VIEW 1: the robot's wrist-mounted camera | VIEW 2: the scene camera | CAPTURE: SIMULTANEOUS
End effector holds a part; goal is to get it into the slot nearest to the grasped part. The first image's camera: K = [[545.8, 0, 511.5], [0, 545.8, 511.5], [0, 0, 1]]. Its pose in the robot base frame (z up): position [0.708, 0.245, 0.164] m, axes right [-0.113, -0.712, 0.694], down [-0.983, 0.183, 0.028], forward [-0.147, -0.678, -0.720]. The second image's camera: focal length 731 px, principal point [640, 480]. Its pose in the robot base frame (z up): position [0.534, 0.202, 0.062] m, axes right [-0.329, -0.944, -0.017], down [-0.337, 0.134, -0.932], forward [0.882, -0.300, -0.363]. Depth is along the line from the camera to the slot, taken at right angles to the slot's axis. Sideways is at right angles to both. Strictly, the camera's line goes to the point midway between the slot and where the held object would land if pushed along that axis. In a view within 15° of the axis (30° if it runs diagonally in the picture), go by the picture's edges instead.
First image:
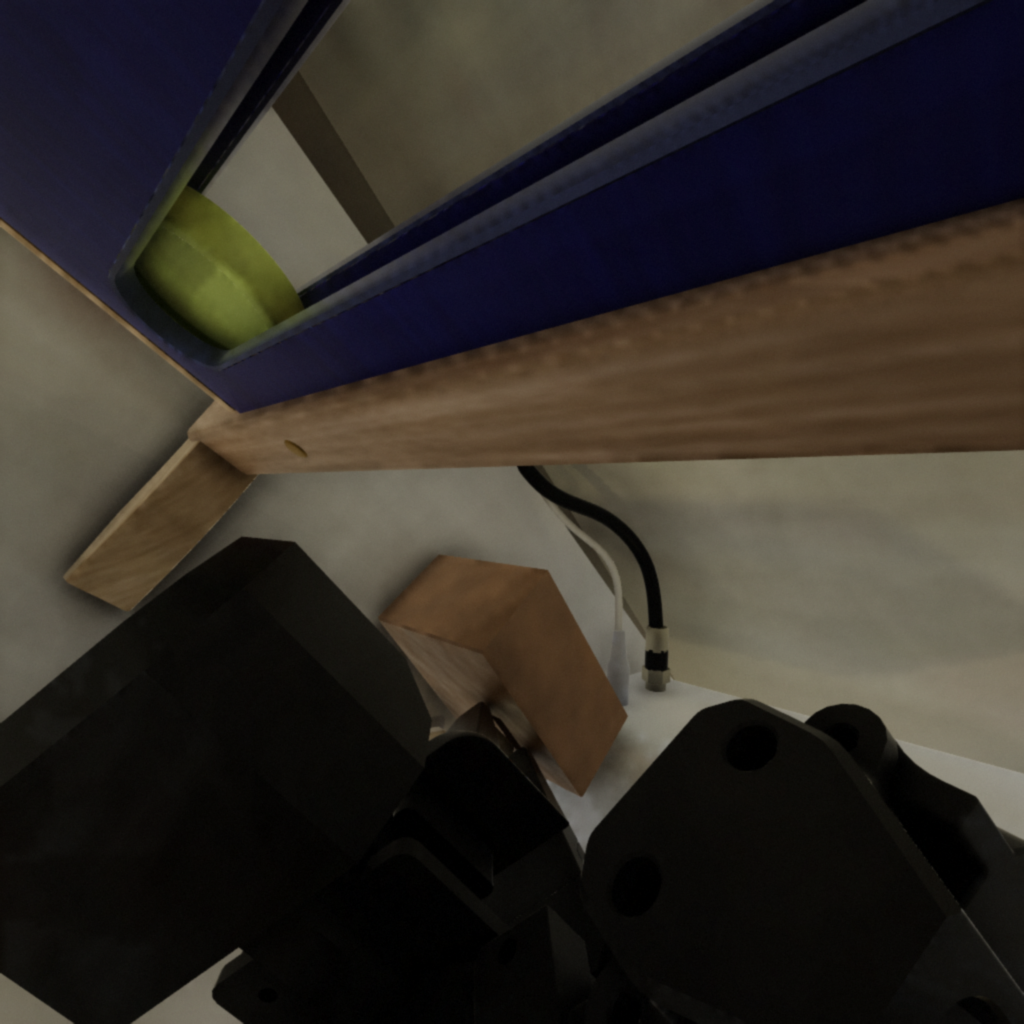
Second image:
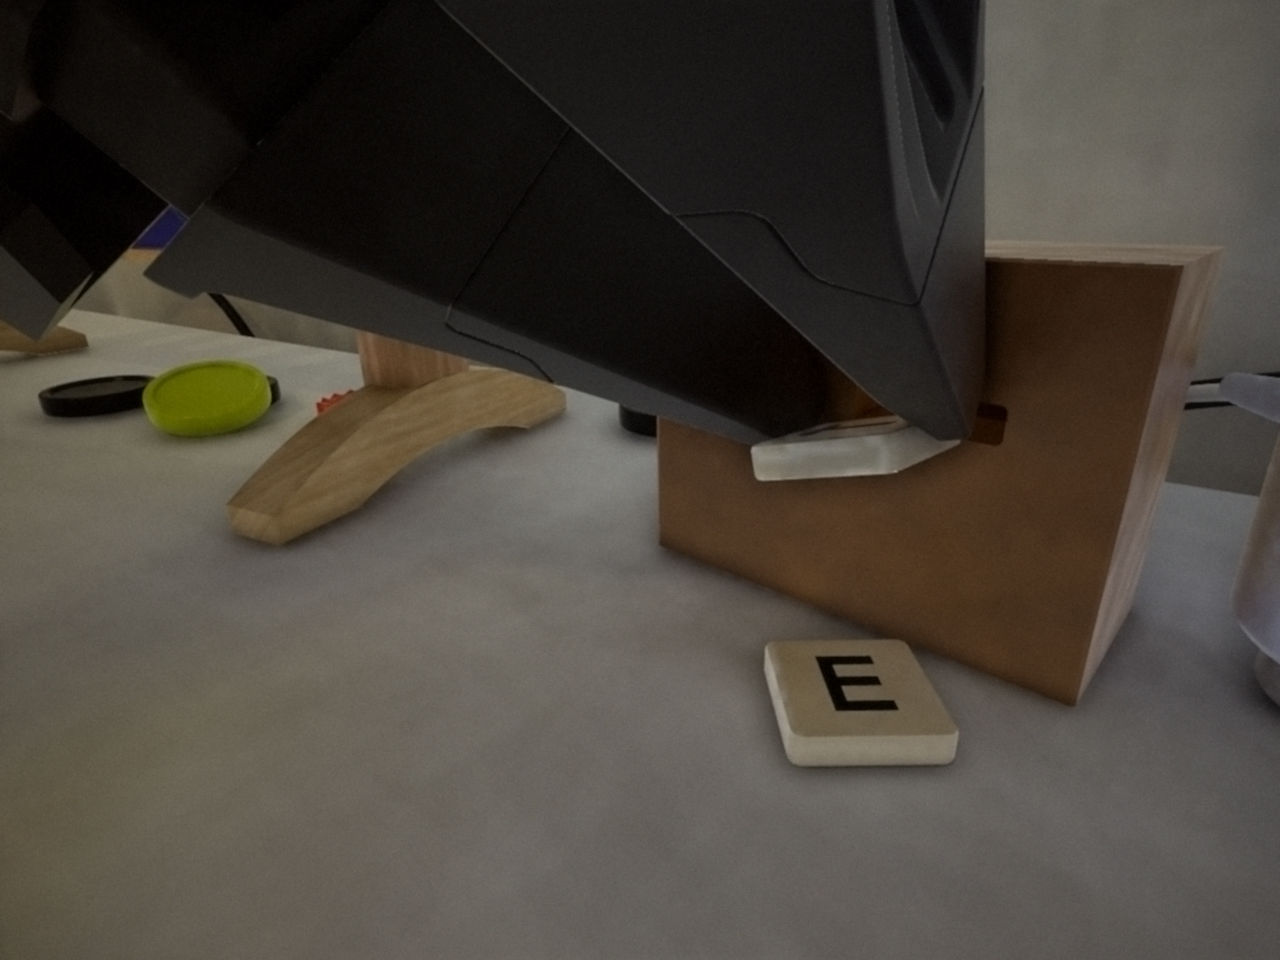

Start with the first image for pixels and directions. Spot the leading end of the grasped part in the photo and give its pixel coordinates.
[494, 728]

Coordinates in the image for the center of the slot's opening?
[508, 734]

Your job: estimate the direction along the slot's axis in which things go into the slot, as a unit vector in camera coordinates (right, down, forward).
[0.58, -0.62, 0.53]

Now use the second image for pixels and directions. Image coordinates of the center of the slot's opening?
[925, 412]

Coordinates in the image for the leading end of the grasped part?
[890, 432]

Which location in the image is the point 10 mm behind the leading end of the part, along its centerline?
[853, 445]

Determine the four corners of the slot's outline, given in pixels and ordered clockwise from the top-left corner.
[856, 381], [1009, 406], [1001, 447], [853, 417]

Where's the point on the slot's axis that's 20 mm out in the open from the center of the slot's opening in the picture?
[850, 450]

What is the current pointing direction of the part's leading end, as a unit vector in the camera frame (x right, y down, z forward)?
[0.69, -0.21, 0.69]

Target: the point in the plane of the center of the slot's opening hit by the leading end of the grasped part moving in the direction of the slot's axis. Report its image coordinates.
[894, 430]

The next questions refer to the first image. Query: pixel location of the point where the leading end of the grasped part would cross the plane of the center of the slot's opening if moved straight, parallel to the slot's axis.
[496, 724]

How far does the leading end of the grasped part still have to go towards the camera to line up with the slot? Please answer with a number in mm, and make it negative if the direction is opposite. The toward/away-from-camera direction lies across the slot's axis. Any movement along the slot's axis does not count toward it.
-0.5

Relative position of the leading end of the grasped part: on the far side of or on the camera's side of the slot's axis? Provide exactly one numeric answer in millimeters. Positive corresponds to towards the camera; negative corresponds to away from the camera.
0.5

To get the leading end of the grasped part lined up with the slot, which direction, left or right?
right

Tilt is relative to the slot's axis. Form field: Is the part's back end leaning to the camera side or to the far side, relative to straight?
The back end leans 3° to the camera side.

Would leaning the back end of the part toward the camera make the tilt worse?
Yes

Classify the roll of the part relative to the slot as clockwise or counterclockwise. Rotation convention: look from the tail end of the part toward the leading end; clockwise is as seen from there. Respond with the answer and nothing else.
counterclockwise

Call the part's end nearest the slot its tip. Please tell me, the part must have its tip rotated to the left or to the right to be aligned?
To the right.

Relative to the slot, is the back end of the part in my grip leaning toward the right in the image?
Yes
